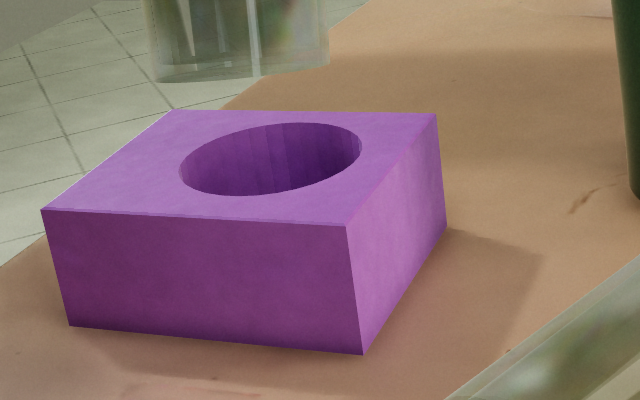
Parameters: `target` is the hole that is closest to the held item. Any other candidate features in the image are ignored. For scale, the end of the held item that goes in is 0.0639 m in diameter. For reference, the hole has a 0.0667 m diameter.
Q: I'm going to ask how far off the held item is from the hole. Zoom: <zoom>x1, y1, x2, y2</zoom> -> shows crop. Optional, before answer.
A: <zoom>100, 0, 460, 360</zoom>
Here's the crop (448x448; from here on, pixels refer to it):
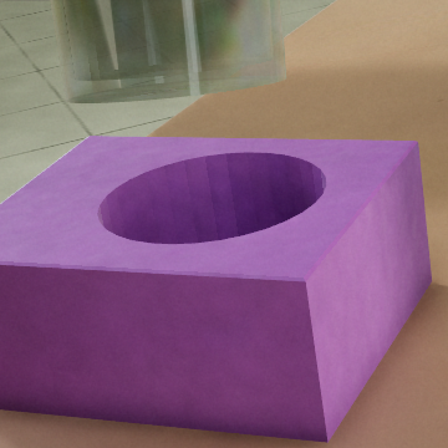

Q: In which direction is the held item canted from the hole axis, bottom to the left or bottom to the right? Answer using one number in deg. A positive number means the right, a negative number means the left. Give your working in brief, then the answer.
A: Bottom at (176,88)
20 mm back along its center line: (168,16)
If it were straight, that would be at (164,19)
The difference has a component of 4.0 px to the right
At about 3.64 px/mm, that's 4.0 / 3.64 = 1.1 mm
Its upper end leans asin(1.1 / 20) = 3° that way, so its bottom points to the left
Final answer: -3

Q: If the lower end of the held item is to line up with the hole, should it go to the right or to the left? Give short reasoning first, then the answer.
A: Bottom at (176,88), hole at (211,195)
Gap along the axis ≈ 33.9 mm
Pushed straight in, it lands at (195,200)
Its miss has a component of 17.5 px to the left
Scale that way ≈ 3.46 px/mm
Offset = 17.5 / 3.46 = 5.1 mm
Final answer: right

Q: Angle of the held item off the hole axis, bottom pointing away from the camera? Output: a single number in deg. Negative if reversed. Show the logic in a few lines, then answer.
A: If it were straight, the held item would be seen about 73° from end-on
It's seen about 86° from end-on
Its upper end leans 86 - 73 = 13° further from the camera, so its bottom points nearer to the camera
Final answer: -13

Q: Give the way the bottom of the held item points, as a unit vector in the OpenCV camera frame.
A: [0.10, 0.98, 0.18]

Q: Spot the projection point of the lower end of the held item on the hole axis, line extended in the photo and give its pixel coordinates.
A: (193,84)

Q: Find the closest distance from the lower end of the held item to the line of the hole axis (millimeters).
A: 5.4
